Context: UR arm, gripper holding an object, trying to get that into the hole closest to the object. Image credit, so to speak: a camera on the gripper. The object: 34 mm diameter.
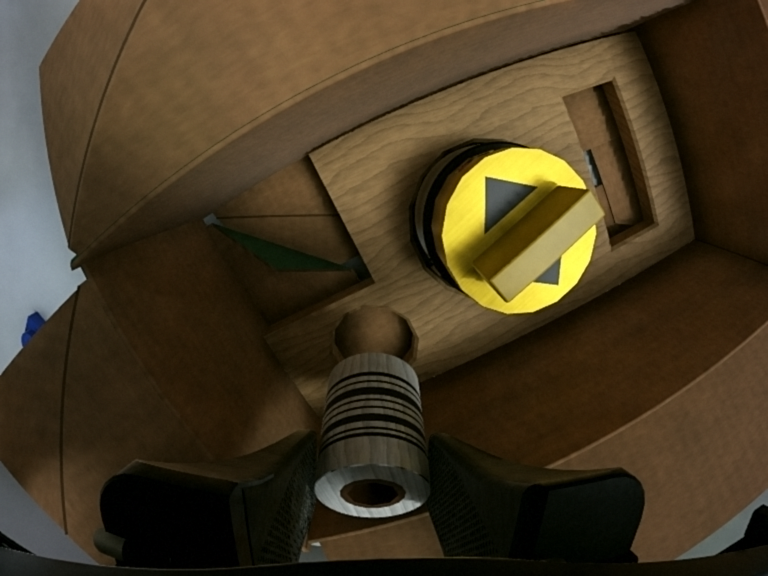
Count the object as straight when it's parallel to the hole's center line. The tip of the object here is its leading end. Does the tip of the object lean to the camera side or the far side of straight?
It leans to the camera side, by 11°.
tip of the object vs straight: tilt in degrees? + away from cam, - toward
-11°
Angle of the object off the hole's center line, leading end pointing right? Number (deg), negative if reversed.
0
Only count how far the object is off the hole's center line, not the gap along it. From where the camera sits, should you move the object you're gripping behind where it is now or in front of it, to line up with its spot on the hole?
In front
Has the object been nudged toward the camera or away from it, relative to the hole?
Away from it
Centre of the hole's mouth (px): (373, 346)
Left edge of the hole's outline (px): (329, 345)
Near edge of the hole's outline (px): (374, 305)
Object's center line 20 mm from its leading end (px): (372, 427)
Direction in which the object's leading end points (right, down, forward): [-0.02, -0.50, 0.87]
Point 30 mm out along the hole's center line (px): (373, 384)
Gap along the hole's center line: 28.3 mm
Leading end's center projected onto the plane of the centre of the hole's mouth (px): (373, 351)
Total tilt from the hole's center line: 11 degrees
